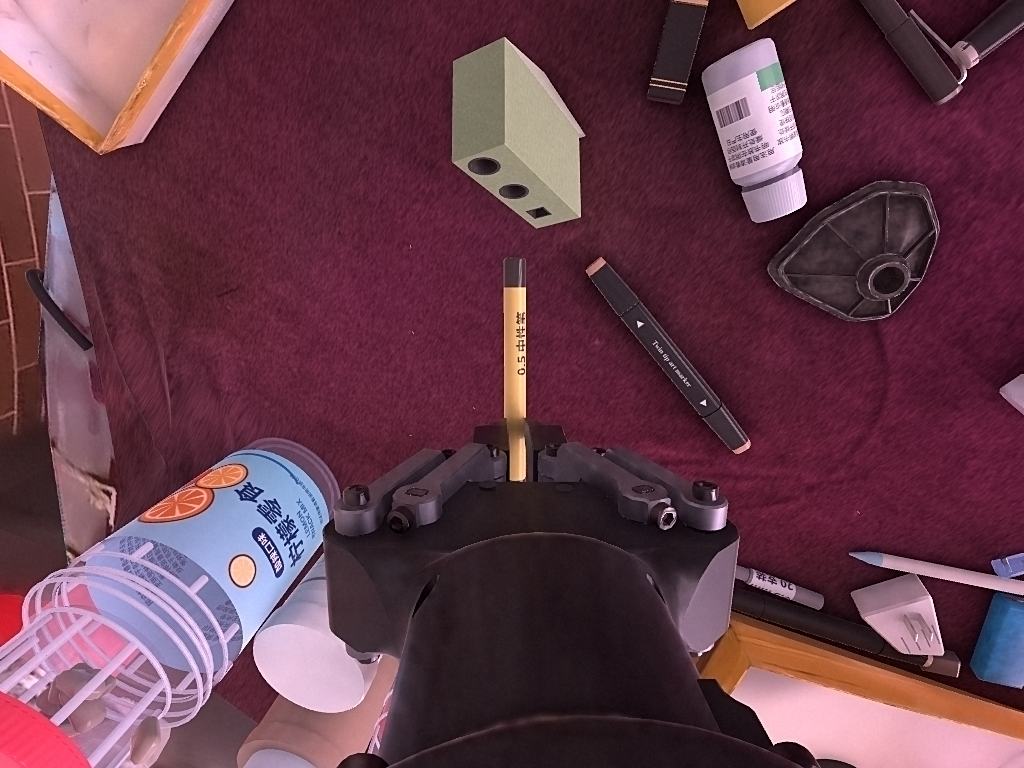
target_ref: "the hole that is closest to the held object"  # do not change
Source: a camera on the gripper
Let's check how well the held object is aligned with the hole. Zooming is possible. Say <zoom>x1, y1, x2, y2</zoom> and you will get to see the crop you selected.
<zoom>390, 140, 600, 350</zoom>
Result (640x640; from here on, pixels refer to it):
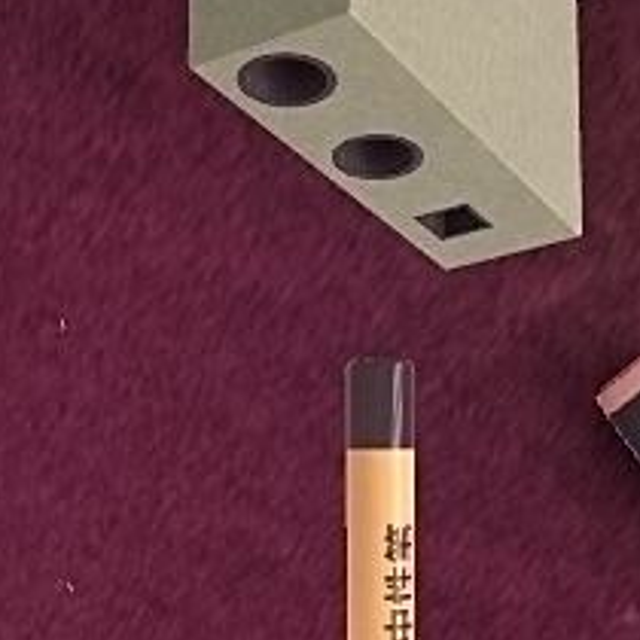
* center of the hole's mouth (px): [377, 157]
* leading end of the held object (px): [380, 359]
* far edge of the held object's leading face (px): [380, 361]
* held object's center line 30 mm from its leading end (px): [380, 582]
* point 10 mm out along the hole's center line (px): [377, 224]
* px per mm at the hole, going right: 7.1
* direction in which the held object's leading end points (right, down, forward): [0.00, -0.99, -0.17]
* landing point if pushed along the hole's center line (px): [379, 137]
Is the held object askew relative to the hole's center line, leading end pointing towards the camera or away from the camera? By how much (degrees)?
towards, 18 deg
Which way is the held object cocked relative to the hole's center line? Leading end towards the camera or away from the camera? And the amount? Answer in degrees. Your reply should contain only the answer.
towards, 18 deg
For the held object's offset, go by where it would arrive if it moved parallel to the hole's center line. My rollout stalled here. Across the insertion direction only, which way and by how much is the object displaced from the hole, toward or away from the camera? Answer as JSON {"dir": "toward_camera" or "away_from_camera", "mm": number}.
{"dir": "toward_camera", "mm": 5.6}
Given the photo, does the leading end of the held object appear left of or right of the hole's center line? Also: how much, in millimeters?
right, 0.2 mm
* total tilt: 18 deg
